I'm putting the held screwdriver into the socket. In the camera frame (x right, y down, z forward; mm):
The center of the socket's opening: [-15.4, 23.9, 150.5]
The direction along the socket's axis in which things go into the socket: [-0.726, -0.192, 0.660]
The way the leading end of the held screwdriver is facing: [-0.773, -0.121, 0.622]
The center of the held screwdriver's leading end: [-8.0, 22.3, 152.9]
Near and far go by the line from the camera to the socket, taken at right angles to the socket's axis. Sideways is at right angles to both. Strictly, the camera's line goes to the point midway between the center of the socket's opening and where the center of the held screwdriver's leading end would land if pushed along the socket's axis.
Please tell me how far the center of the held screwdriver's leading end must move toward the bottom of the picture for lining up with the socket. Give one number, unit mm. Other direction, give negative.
4.8
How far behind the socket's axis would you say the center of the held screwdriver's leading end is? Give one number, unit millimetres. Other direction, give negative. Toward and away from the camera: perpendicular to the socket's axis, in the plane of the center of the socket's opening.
5.3
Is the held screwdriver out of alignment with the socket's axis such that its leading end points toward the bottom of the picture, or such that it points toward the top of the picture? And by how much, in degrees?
Down, 5.1°
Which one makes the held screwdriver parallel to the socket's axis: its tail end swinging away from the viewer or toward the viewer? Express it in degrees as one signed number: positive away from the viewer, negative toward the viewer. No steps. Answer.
-1.6
